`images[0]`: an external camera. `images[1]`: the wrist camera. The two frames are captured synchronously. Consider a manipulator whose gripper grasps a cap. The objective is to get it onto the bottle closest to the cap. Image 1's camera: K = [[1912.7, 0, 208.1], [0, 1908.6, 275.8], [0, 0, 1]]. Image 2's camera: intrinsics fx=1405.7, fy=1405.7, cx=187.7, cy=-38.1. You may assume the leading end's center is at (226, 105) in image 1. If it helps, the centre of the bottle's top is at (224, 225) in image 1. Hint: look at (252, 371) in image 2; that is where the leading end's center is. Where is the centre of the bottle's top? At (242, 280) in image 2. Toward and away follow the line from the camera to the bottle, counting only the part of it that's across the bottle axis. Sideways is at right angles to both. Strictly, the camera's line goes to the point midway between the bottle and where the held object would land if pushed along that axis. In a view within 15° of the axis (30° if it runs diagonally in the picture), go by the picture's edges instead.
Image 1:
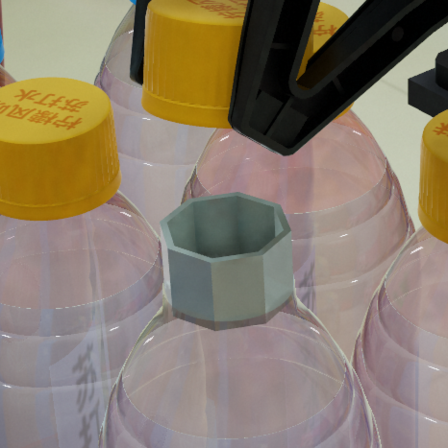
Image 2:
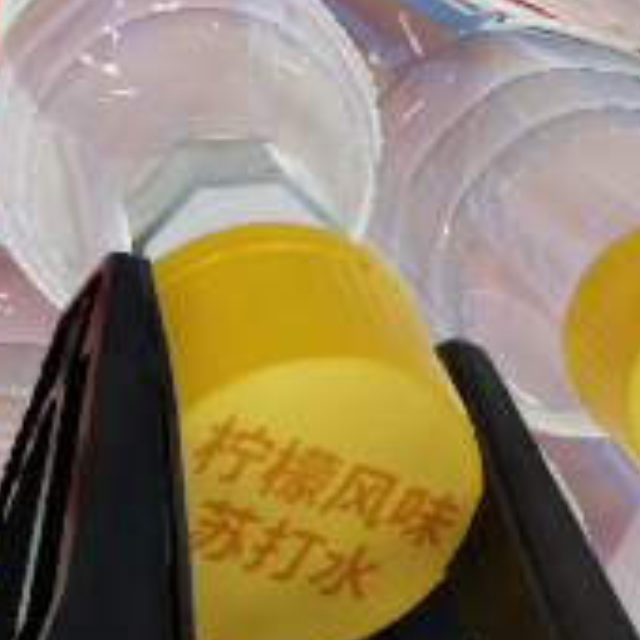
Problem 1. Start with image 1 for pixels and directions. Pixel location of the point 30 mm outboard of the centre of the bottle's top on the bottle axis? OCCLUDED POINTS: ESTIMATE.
(216, 87)

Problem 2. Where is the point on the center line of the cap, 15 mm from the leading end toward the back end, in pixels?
(229, 25)

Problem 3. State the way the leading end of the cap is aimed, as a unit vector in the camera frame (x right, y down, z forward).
[-0.03, 0.94, 0.34]

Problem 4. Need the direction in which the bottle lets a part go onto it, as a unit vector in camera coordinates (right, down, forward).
[0.06, 0.83, 0.55]

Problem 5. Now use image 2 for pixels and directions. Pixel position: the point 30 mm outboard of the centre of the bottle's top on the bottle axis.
(293, 396)

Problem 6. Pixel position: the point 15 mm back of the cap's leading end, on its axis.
(293, 486)

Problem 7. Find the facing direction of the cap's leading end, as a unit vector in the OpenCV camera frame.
[-0.18, -0.35, 0.92]

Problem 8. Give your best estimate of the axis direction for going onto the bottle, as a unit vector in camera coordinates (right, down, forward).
[-0.12, -0.12, 0.99]

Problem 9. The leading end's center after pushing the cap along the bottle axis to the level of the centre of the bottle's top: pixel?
(211, 267)

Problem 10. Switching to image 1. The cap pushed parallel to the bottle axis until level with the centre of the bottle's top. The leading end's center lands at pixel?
(234, 234)

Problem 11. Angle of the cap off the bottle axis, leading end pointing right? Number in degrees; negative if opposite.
-5

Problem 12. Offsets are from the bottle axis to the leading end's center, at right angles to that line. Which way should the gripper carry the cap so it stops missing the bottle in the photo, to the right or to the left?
It should carry it to the left.

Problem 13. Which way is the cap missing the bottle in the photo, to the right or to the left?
It's missing it to the right.

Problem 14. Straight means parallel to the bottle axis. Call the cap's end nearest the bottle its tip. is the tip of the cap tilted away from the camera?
no

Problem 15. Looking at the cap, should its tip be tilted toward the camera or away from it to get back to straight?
away

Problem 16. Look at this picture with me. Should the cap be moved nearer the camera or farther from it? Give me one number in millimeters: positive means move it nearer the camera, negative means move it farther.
-3.4 mm

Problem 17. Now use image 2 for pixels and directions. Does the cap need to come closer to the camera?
No.
